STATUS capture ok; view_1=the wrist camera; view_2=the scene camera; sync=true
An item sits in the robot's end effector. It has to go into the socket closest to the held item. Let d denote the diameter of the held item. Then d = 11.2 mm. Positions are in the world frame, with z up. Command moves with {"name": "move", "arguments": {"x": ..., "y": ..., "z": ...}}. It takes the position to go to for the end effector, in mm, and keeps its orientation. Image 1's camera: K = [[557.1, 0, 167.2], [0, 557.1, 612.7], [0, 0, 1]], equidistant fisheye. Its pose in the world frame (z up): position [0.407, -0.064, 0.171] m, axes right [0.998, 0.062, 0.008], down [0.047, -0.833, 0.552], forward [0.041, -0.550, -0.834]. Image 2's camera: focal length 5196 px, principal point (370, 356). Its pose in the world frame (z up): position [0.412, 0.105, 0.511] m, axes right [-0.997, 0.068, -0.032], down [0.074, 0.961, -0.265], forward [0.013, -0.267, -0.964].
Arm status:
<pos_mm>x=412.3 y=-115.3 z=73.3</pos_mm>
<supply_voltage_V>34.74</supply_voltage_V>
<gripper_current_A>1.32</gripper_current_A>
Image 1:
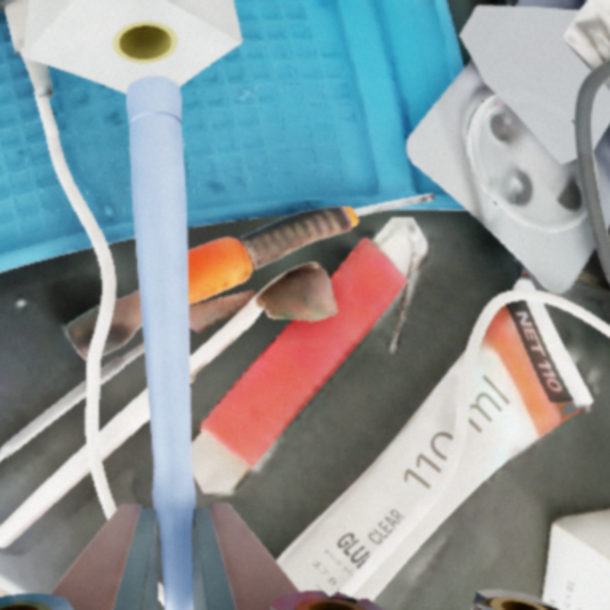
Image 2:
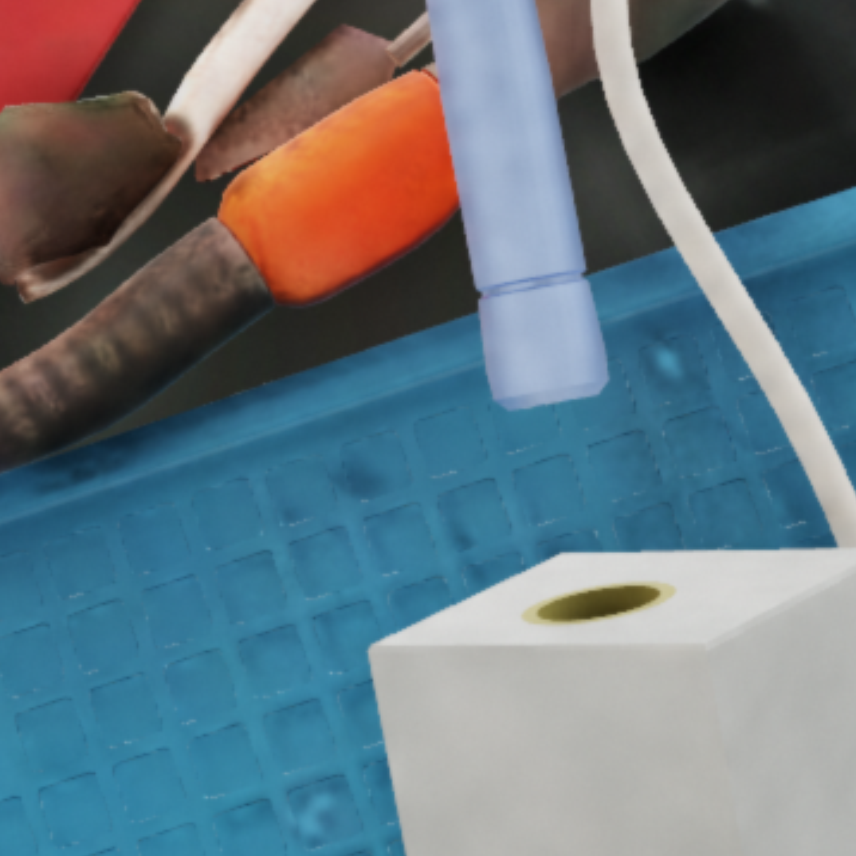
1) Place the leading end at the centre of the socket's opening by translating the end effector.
{"name": "move", "arguments": {"x": 409.3, "y": -98.7, "z": 61.8}}
